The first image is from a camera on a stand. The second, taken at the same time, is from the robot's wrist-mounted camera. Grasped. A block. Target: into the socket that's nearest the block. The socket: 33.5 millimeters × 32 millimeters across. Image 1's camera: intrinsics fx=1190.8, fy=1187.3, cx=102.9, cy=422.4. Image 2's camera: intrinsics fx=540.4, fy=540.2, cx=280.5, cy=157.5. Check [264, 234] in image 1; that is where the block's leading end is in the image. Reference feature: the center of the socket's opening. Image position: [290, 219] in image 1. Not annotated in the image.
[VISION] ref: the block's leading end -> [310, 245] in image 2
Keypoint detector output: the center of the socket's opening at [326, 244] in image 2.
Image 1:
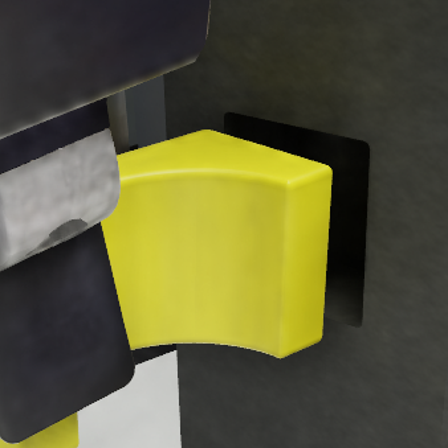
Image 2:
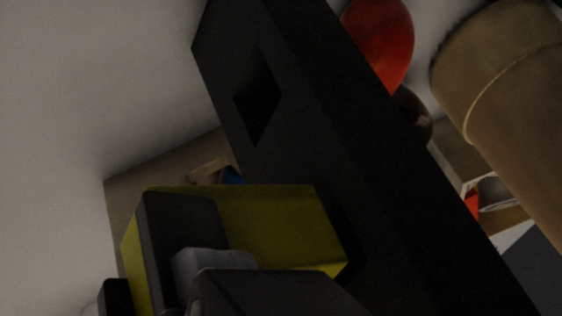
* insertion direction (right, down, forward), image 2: [0.85, -0.01, 0.52]

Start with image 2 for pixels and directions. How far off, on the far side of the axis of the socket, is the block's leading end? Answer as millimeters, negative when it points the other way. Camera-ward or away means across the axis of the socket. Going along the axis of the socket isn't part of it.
0.4
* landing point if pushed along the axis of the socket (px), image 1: [291, 222]

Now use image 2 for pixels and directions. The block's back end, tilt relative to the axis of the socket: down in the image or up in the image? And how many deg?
0 degrees
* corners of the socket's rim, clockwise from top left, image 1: [221, 107], [370, 143], [361, 335], [225, 283]
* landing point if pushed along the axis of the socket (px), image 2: [326, 243]
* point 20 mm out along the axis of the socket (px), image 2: [277, 249]

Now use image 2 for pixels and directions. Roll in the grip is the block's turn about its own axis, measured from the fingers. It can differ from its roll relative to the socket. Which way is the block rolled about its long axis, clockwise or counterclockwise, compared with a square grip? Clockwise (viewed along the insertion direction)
clockwise
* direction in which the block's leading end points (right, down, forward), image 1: [0.79, -0.35, 0.51]
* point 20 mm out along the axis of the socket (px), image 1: [207, 256]
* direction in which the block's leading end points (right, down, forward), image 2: [0.82, 0.01, 0.57]
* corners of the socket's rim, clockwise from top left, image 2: [327, 178], [370, 260], [325, 309], [291, 231]
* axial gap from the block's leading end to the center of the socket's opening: 6.6 mm

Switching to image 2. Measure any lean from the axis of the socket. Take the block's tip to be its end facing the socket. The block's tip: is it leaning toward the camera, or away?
away

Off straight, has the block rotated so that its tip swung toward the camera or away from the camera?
Away from the camera
